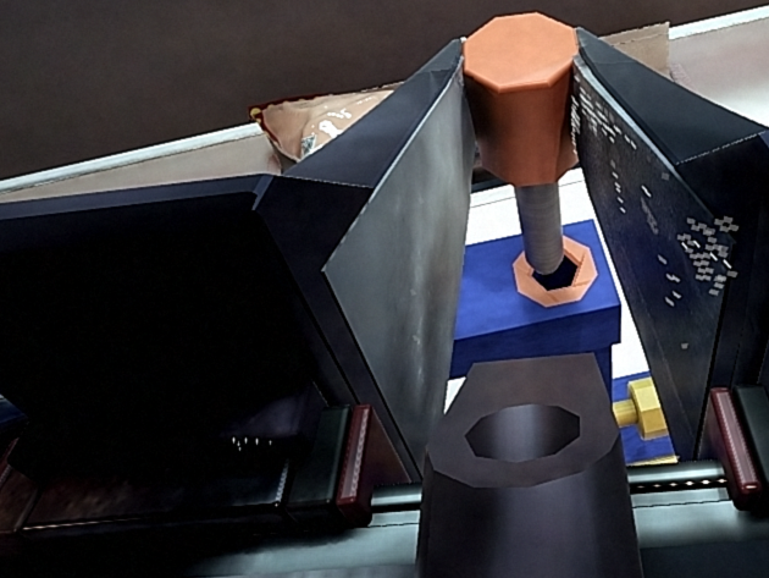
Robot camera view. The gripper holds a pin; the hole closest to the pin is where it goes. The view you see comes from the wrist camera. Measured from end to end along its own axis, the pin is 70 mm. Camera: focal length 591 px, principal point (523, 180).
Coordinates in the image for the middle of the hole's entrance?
(554, 269)

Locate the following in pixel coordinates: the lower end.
(545, 264)

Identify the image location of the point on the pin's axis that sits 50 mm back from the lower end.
(529, 129)

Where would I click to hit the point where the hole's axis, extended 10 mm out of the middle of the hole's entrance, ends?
(551, 248)

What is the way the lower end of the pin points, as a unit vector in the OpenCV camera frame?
[0.09, 0.63, 0.77]

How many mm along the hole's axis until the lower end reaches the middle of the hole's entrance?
9.5 mm

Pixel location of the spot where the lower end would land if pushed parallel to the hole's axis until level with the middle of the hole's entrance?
(548, 283)

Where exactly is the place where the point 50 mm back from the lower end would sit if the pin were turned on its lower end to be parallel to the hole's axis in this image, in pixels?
(524, 120)

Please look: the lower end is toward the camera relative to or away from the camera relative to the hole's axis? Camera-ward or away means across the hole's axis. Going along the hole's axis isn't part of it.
Toward

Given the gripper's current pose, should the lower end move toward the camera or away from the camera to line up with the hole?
Away

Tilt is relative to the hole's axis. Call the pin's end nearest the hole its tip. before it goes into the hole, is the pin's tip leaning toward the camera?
no
